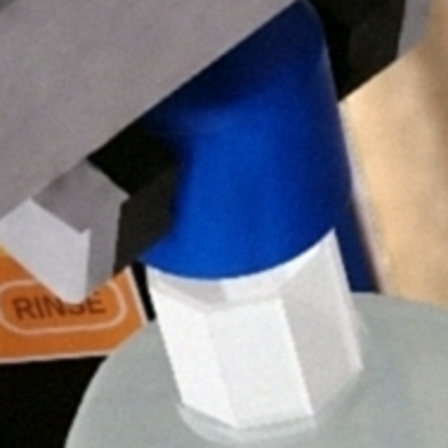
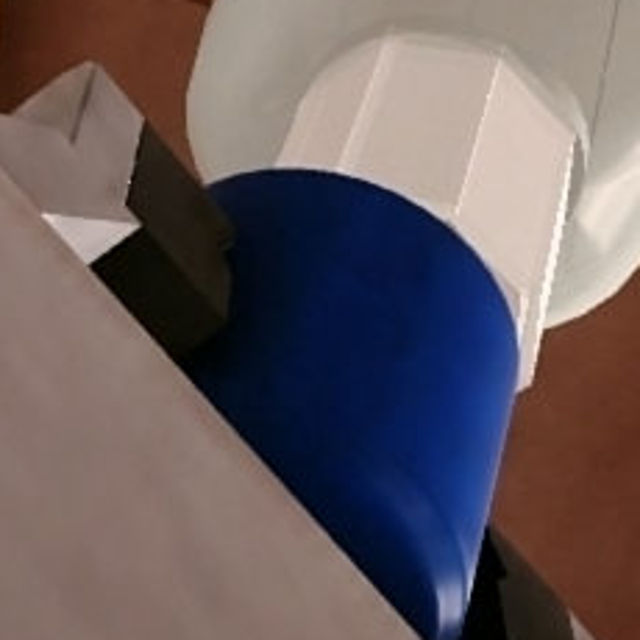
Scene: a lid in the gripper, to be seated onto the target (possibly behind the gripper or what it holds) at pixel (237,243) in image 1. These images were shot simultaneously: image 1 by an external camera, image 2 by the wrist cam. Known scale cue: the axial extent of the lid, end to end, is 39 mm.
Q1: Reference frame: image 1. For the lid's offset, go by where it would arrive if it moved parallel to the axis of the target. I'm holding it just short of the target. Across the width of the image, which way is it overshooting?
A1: To the right.
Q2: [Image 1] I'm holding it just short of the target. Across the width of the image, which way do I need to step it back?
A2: To the left.
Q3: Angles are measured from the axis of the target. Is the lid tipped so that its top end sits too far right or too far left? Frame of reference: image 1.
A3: right
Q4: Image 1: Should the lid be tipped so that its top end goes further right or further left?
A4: left
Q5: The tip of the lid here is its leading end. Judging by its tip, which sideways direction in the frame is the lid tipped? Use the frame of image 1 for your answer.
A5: Left
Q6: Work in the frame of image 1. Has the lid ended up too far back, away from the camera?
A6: Yes
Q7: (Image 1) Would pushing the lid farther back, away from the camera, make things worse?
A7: Yes
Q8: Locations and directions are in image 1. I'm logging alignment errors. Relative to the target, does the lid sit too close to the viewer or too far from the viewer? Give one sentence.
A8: It sits too far from the viewer.
